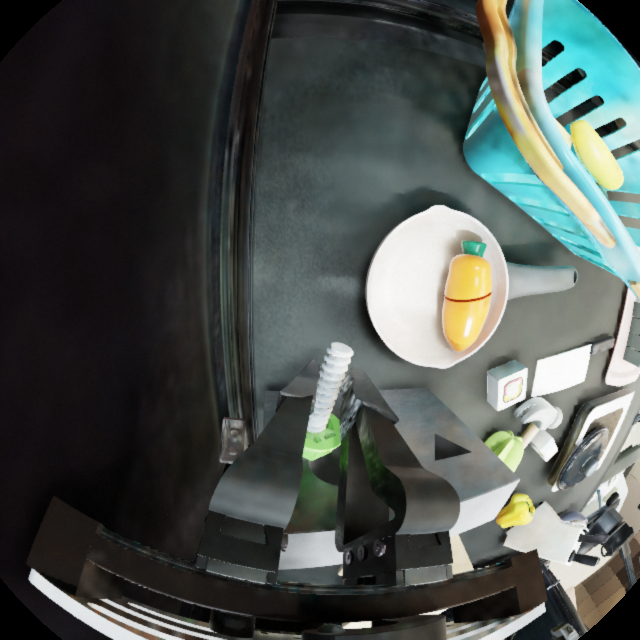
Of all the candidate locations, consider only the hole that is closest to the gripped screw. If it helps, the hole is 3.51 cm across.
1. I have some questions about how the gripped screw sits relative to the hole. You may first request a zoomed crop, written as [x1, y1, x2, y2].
[190, 250, 460, 520]
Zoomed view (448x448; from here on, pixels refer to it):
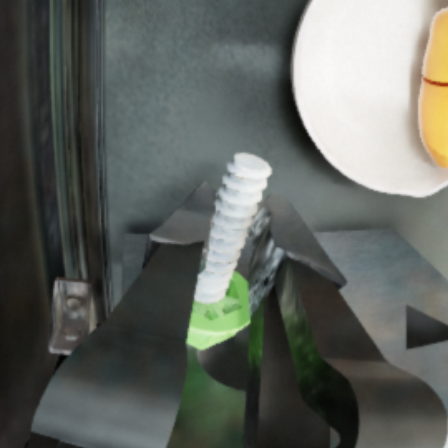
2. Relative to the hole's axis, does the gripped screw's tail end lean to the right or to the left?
Right
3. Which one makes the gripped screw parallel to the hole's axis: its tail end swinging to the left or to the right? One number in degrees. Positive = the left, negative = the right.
10.1
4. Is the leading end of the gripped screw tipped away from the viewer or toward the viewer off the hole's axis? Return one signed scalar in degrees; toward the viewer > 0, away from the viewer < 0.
-5.4
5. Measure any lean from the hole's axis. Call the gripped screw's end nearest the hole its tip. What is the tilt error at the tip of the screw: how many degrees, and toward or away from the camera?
5.4° away from the camera
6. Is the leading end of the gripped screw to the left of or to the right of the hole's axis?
Left
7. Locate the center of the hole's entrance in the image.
(249, 353)
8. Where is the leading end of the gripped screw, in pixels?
(195, 319)
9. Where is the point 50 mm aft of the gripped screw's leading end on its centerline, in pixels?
(240, 192)
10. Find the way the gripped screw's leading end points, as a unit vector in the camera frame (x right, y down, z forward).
[-0.26, 0.90, 0.35]
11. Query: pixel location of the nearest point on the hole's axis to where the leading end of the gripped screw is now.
(254, 329)
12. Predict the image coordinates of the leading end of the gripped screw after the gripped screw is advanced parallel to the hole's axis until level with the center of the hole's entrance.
(193, 343)
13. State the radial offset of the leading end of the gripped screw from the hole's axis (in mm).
19.1 mm
